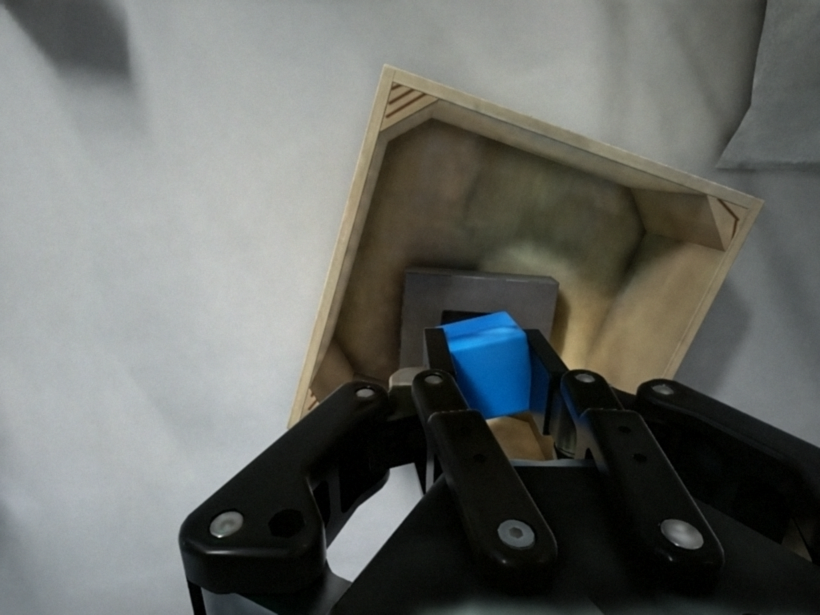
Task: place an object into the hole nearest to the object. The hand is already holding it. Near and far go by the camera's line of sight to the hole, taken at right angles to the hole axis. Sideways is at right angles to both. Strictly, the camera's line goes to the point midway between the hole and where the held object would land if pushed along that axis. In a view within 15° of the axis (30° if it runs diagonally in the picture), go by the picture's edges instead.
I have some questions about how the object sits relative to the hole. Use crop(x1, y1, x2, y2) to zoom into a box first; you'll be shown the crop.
crop(400, 220, 590, 410)
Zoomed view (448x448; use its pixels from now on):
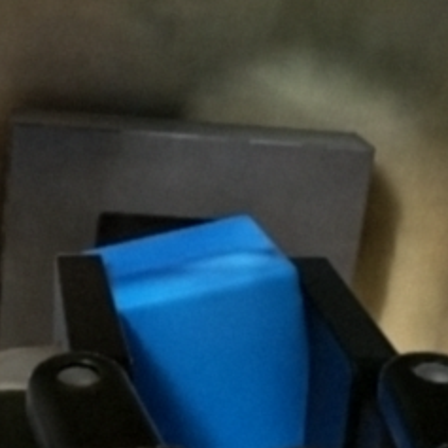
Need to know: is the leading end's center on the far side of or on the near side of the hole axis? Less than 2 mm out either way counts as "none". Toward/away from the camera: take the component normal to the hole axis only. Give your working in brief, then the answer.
Leading end at (176, 311), hole at (169, 286)
Gap along the axis ≈ 30.6 mm
Pushed straight in, it lands at (155, 250)
Its miss has a component of 38.7 px to the near side
Scale that way ≈ 4.87 px/mm
Offset = 38.7 / 4.87 = 7.9 mm
Answer: near side
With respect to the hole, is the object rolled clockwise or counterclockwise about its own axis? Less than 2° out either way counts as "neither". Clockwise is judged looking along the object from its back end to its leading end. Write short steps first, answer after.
Across its leading end, its midline runs from (89, 331) to (264, 291)
Matched to the hole, that would run from (88, 305) to (264, 316)
So it's rolled about 17° counterclockwise
Answer: counterclockwise
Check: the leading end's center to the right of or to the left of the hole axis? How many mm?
0.2 mm left
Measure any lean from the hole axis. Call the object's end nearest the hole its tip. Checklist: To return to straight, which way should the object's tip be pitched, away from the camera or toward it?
The tip should be pitched 2° toward the camera.
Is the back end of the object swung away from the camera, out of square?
No
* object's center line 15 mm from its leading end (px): (192, 344)
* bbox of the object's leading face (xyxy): [71, 211, 278, 406]
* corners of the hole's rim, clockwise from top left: (98, 210), (256, 222), (237, 359), (84, 349)
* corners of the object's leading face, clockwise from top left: (71, 252), (249, 211), (278, 367), (107, 406)
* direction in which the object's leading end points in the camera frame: [-0.03, -0.24, 0.97]
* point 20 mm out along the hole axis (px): (183, 327)
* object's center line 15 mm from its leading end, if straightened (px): (189, 348)
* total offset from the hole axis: 7.9 mm
